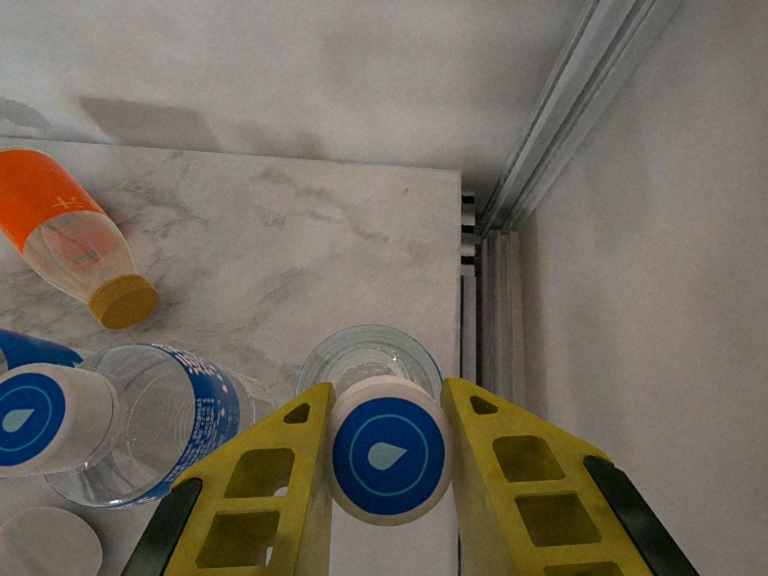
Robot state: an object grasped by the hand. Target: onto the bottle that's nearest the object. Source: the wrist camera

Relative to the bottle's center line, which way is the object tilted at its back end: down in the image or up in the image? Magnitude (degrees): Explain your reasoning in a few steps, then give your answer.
Leading end at [385, 436]
10 mm back along its center line: [387, 447]
If it were straight, that would be at [385, 438]
The difference has a component of 9.8 px down in the image
At about 4.67 px/mm, that's 9.8 / 4.67 = 2.1 mm
Its back end leans asin(2.1 / 10) = 12° that way, so its leading end points up in the image
Final answer: Down, 12 degrees
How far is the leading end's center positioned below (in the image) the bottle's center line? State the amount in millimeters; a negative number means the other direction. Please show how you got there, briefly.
Leading end at [385, 436], bottle at [366, 387]
Gap along the axis ≈ 9.3 mm
Pushed straight on, it lands at [384, 436]
Its miss has a component of 48.5 px down in the image
Scale that way ≈ 3.7 px/mm
Offset = 48.5 / 3.7 = 13.1 mm
Final answer: 13.1
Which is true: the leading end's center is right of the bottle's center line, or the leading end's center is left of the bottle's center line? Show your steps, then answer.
Leading end at [385, 436], bottle at [366, 387]
Gap along the axis ≈ 9.3 mm
Pushed straight on, it lands at [384, 436]
Its miss has a component of 19.0 px right
Scale that way ≈ 3.53 px/mm
Offset = 19.0 / 3.53 = 5.4 mm
Final answer: Right
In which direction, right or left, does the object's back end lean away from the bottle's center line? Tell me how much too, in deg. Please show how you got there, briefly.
Leading end at [385, 436]
10 mm back along its center line: [387, 447]
If it were straight, that would be at [385, 438]
The difference has a component of 1.5 px right
At about 4.34 px/mm, that's 1.5 / 4.34 = 0.3 mm
Its back end leans asin(0.3 / 10) = 2° that way, so its leading end points left
Final answer: Right, 2 degrees
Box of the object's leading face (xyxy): [324, 375, 445, 501]
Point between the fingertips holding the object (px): [383, 389]
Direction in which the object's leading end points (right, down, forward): [-0.05, 0.13, 0.99]
